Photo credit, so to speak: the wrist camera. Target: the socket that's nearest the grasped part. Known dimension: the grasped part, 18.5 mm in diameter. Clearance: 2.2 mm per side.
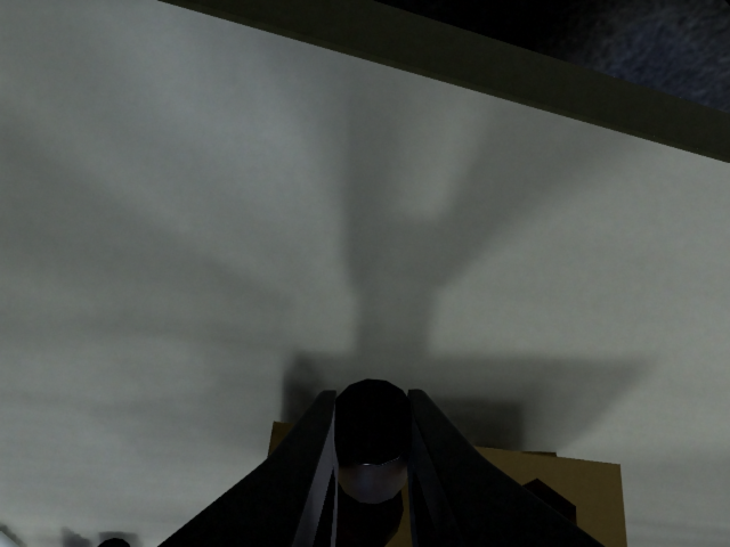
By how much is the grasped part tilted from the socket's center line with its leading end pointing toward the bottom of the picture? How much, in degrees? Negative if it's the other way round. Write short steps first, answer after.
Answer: Leading end at (371, 464)
30 mm back along its center line: (372, 437)
If it were straight, that would be at (388, 443)
The difference has a component of 5.9 px toward the top of the picture
At about 5.13 px/mm, that's 5.9 / 5.13 = 1.2 mm
Its back end leans asin(1.2 / 30) = 2° that way, so its leading end points toward the bottom of the picture
Final answer: 2

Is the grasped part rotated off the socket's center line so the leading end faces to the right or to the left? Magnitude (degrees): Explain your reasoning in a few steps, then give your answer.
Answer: Leading end at (371, 464)
30 mm back along its center line: (372, 437)
If it were straight, that would be at (388, 443)
The difference has a component of 16.0 px to the left
At about 4.97 px/mm, that's 16.0 / 4.97 = 3.2 mm
Its back end leans asin(3.2 / 30) = 6° that way, so its leading end points to the right
Final answer: 6 degrees right

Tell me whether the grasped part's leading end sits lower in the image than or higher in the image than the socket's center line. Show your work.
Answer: Leading end at (371, 464), socket at (356, 504)
Gap along the axis ≈ 2.4 mm
Pushed straight in, it lands at (370, 465)
Its miss has a component of 38.7 px toward the top of the picture
Scale that way ≈ 4.31 px/mm
Offset = 38.7 / 4.31 = 9.0 mm
Final answer: Higher
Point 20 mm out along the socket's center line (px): (365, 496)
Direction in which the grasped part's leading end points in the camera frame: [0.01, 0.47, 0.88]
